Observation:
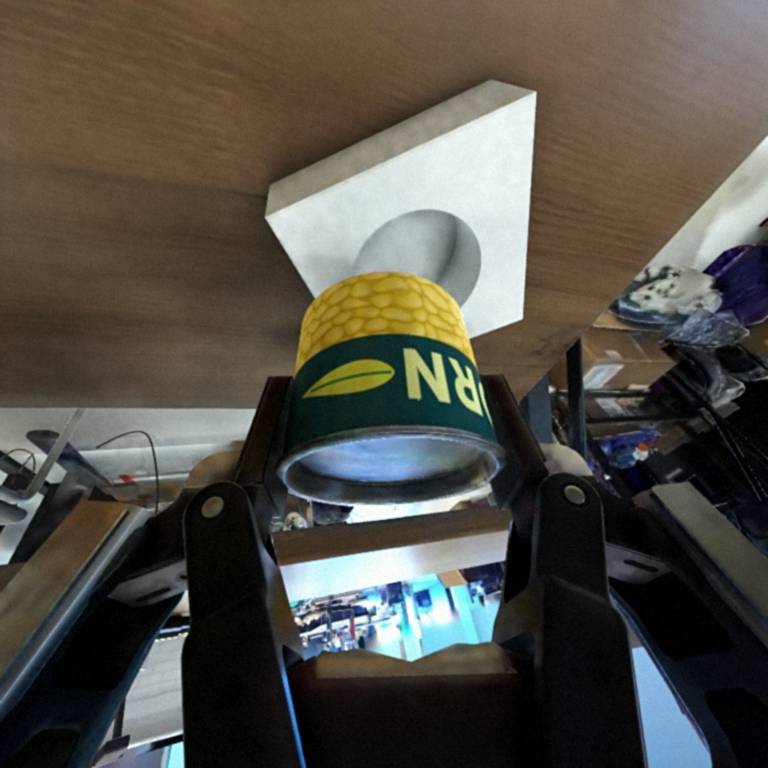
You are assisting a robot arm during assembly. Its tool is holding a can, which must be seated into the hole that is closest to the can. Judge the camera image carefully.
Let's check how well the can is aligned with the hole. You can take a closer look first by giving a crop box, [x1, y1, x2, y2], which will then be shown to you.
[190, 50, 650, 510]
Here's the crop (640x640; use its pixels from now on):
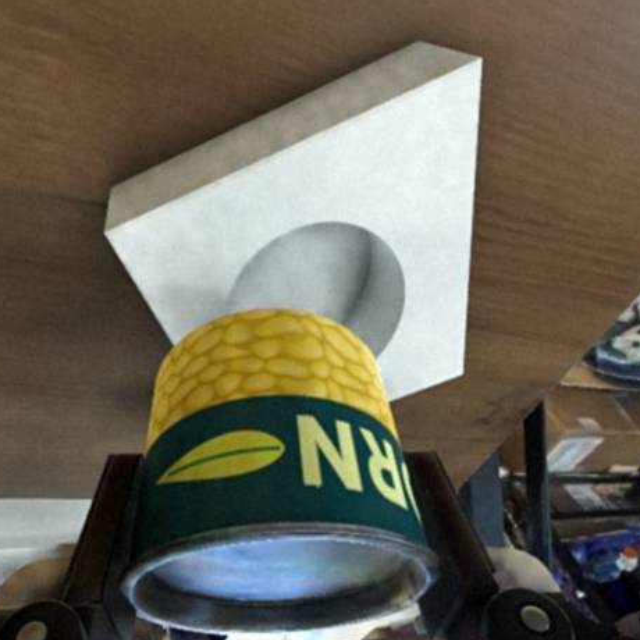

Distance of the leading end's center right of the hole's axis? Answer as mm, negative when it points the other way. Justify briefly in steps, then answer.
Leading end at (268, 402), hole at (315, 322)
Gap along the axis ≈ 36.0 mm
Pushed straight in, it lands at (249, 333)
Its miss has a component of 65.6 px left
Scale that way ≈ 2.94 px/mm
Offset = 65.6 / 2.94 = 22.3 mm
=> -22.3

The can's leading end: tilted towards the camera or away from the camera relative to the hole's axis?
Towards

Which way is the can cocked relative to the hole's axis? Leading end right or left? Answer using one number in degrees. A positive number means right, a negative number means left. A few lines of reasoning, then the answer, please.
Leading end at (268, 402)
50 mm back along its center line: (278, 571)
If it were straight, that would be at (312, 558)
The difference has a component of 38.6 px left
At about 4.58 px/mm, that's 38.6 / 4.58 = 8.4 mm
Its back end leans asin(8.4 / 50) = 10° that way, so its leading end points right
=> 10
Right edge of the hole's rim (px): (405, 284)
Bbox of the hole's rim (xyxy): [223, 222, 405, 394]
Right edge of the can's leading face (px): (379, 373)
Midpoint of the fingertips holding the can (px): (273, 464)
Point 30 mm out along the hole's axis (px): (340, 376)
